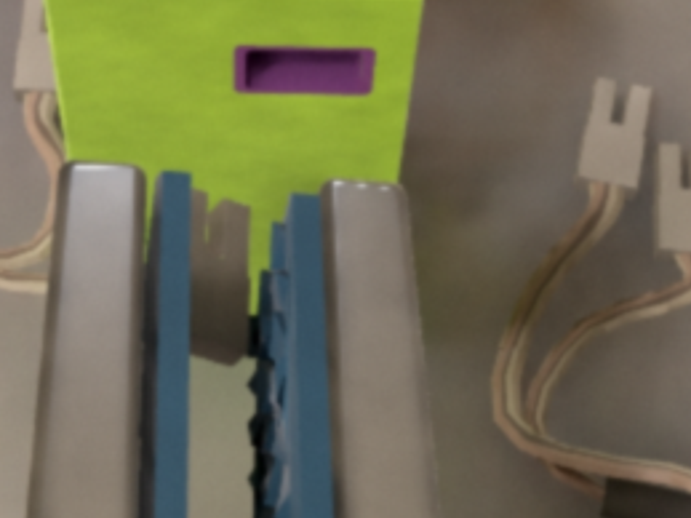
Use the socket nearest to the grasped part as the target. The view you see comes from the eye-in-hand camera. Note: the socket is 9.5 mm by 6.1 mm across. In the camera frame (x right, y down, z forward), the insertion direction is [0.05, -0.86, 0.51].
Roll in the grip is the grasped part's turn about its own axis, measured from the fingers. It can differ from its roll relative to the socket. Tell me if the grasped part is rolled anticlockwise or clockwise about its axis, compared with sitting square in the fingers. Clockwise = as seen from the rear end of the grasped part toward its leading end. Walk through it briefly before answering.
Across its leading end, its midline runs from (173, 191) to (242, 213)
Square in the fingers, that would run from (169, 199) to (246, 206)
So it's rolled about 21° clockwise
Answer: Clockwise
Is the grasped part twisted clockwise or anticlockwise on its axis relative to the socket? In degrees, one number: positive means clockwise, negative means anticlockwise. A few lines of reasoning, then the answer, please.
Across its leading end, its midline runs from (173, 191) to (242, 213)
Matched to the socket, that would run from (169, 201) to (247, 204)
So it's rolled about 29° clockwise
Answer: 29
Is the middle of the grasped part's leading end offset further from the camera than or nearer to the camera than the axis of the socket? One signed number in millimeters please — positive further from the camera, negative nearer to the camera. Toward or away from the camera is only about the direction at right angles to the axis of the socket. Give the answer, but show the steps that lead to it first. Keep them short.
Leading end at (208, 203), socket at (303, 70)
Gap along the axis ≈ 12.5 mm
Pushed straight in, it lands at (213, 69)
Its miss has a component of 0.5 px further from the camera
Scale that way ≈ 6.42 px/mm
Offset = 0.5 / 6.42 = 0.1 mm
Answer: 0.1
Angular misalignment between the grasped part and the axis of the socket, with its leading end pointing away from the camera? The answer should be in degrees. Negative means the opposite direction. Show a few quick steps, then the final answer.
Leading end at (208, 203)
10 mm back along its center line: (203, 312)
If it were straight, that would be at (203, 317)
The difference has a component of 4.6 px nearer to the camera
At about 5.52 px/mm, that's 4.6 / 5.52 = 0.8 mm
Its rear end leans asin(0.8 / 10) = 5° that way, so its leading end points further from the camera
Answer: 5
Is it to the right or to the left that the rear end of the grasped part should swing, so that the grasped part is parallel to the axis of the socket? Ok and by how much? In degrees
0 degrees
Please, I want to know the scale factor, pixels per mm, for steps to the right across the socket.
12.2
